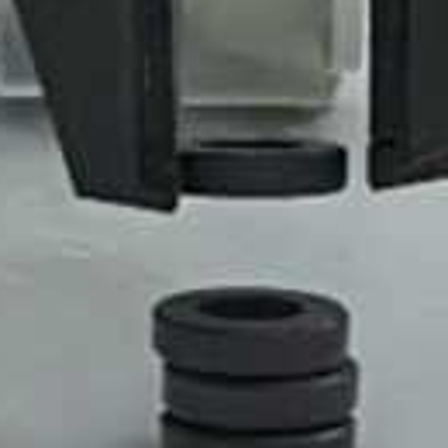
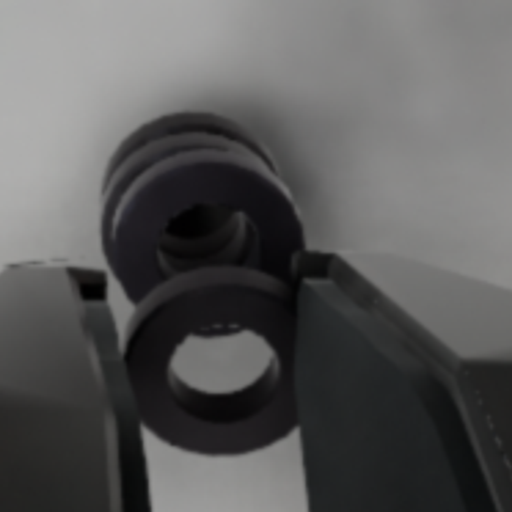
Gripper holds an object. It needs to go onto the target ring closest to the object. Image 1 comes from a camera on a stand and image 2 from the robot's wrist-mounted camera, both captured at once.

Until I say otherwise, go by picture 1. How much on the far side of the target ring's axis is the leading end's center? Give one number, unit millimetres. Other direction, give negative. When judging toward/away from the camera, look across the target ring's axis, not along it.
2.5

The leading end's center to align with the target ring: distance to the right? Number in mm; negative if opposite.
0.2

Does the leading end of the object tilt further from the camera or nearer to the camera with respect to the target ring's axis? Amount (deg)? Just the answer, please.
nearer, 5°
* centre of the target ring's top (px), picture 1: [250, 307]
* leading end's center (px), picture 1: [248, 189]
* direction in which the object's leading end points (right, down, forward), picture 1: [-0.01, 0.99, 0.13]
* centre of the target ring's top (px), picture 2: [209, 253]
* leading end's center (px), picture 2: [220, 349]
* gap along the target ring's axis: 5.2 mm
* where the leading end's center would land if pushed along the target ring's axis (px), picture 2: [211, 299]
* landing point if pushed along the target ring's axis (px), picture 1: [247, 295]
